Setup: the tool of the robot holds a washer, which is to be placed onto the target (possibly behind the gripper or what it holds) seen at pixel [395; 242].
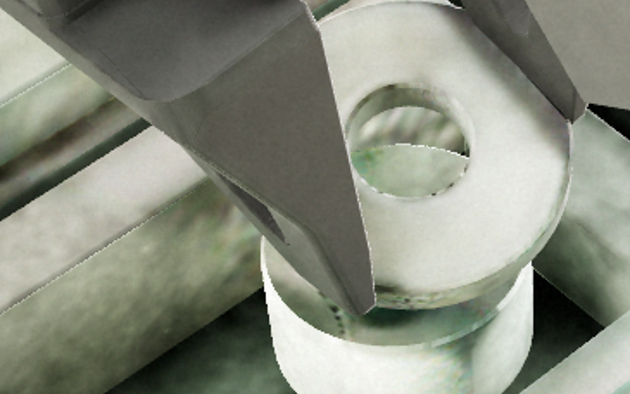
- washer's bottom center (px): (410, 162)
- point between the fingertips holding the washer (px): (446, 194)
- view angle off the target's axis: 40.7°
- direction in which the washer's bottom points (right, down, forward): [-0.05, 0.43, 0.90]
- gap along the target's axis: 16.4 mm
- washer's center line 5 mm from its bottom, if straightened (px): (408, 138)
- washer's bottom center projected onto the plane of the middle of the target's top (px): (415, 237)

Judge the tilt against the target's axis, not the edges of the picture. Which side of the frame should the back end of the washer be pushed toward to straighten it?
Left

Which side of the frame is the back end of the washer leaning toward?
Right

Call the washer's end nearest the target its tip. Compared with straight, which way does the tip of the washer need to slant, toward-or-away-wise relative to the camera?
Toward the camera

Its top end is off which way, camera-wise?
Toward the camera.

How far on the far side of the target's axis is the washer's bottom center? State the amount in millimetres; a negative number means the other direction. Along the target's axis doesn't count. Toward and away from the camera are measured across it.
0.6
